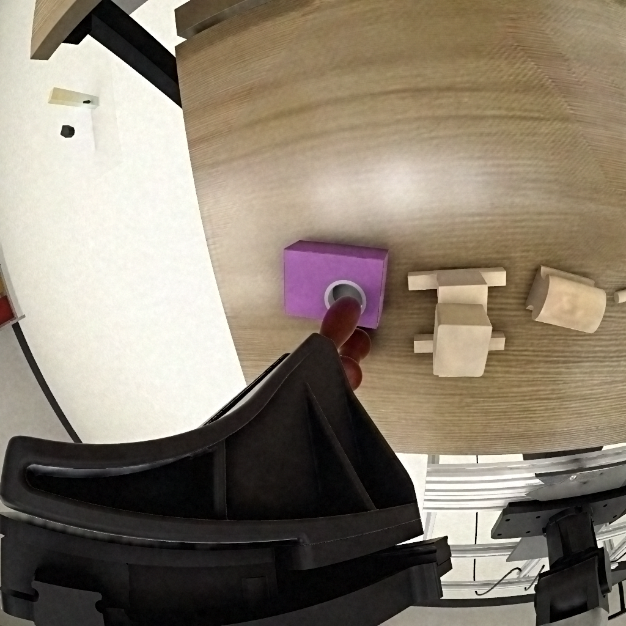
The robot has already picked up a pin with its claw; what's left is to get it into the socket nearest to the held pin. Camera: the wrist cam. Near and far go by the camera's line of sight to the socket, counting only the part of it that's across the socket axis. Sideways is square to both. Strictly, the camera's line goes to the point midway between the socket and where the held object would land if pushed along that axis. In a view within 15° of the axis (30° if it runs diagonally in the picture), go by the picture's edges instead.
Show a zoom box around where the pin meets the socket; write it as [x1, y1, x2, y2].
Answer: [320, 250, 420, 350]
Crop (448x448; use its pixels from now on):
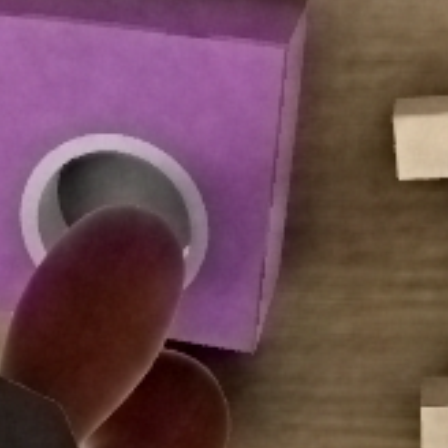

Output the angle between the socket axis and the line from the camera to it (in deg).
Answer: 26 degrees

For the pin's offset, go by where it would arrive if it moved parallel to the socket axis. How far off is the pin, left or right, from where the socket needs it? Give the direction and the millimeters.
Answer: 4.0 mm right

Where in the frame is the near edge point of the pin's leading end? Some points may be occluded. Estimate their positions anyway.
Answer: [155, 210]

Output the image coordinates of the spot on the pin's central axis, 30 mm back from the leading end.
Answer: [71, 357]

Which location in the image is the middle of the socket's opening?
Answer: [113, 225]

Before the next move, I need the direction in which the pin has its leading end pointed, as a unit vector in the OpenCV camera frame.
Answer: [0.32, -0.41, 0.85]

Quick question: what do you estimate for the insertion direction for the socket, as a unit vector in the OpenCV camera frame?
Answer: [0.32, -0.41, 0.86]

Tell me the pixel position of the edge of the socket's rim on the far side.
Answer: [78, 285]

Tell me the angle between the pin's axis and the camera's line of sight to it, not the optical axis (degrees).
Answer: 27 degrees

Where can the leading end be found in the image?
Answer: [127, 257]

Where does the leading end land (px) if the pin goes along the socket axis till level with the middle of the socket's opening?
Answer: [140, 234]

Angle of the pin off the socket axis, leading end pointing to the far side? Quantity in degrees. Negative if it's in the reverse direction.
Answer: 0
